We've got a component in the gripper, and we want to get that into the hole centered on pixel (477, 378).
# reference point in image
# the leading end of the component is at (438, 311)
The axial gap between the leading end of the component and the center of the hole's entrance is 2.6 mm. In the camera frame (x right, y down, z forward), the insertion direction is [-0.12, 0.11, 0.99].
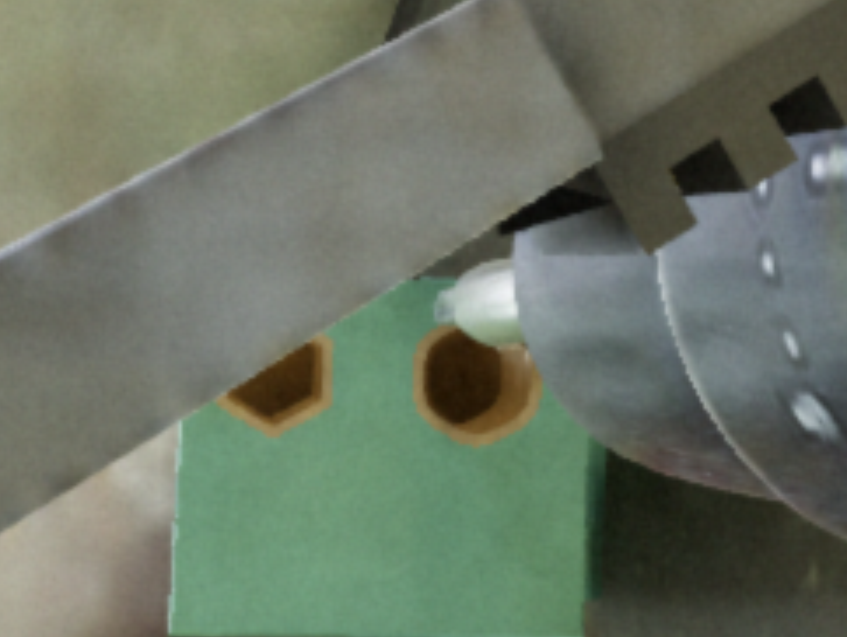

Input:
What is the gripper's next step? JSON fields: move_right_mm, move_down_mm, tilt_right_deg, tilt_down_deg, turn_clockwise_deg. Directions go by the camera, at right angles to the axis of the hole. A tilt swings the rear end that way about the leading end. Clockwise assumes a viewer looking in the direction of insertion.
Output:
{"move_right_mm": 5.3, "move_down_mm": 8.4, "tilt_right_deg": -13, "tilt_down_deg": 2, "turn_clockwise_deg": 0}
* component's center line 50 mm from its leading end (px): (597, 285)
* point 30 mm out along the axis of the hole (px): (509, 382)
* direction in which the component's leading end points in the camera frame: [-0.35, 0.14, 0.93]
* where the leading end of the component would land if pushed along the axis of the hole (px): (436, 311)
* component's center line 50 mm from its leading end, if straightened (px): (487, 304)
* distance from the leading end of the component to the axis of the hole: 9.9 mm
